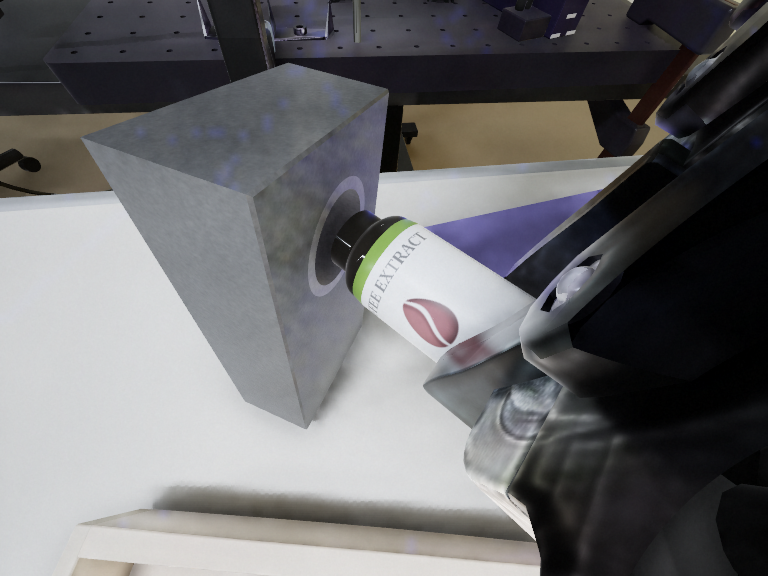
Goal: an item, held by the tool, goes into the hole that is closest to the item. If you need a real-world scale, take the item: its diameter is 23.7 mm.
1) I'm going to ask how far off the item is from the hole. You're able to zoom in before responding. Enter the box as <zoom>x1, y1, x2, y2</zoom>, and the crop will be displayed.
<zoom>260, 70, 570, 380</zoom>
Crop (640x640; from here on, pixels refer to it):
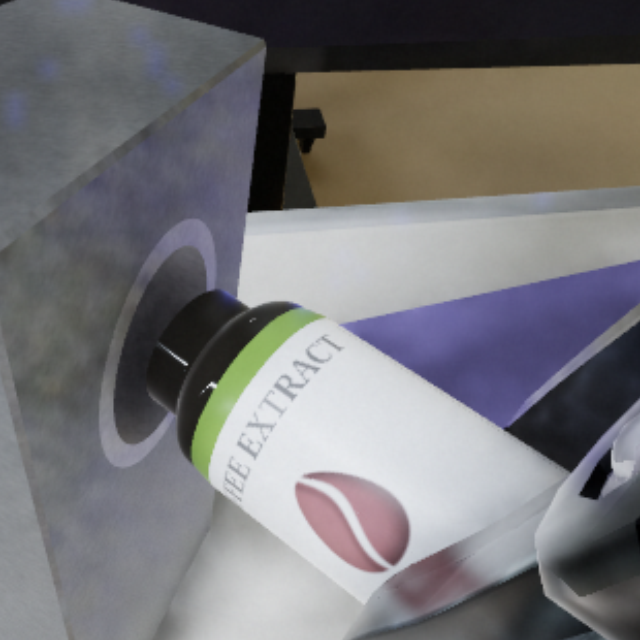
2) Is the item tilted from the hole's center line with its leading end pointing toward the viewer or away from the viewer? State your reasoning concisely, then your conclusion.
If it were straight, the item would be seen about 73° from end-on
It's seen about 63° from end-on
Its back end leans 73 - 63 = 10° toward the viewer, so its leading end points away from the viewer
Final answer: Away
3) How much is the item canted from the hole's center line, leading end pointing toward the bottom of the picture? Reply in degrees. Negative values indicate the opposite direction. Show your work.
Leading end at [192, 347]
30 mm back along its center line: [393, 490]
If it were straight, that would be at [425, 429]
The difference has a component of 66.2 px toward the bottom of the picture
At about 8.81 px/mm, that's 66.2 / 8.81 = 7.5 mm
Its back end leans asin(7.5 / 30) = 14° that way, so its leading end points toward the top of the picture
Final answer: -14
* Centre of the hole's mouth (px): [165, 348]
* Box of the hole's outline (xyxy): [113, 245, 206, 444]
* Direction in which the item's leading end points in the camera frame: [-0.77, -0.57, 0.29]
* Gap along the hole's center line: 3.8 mm
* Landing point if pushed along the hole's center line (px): [164, 337]
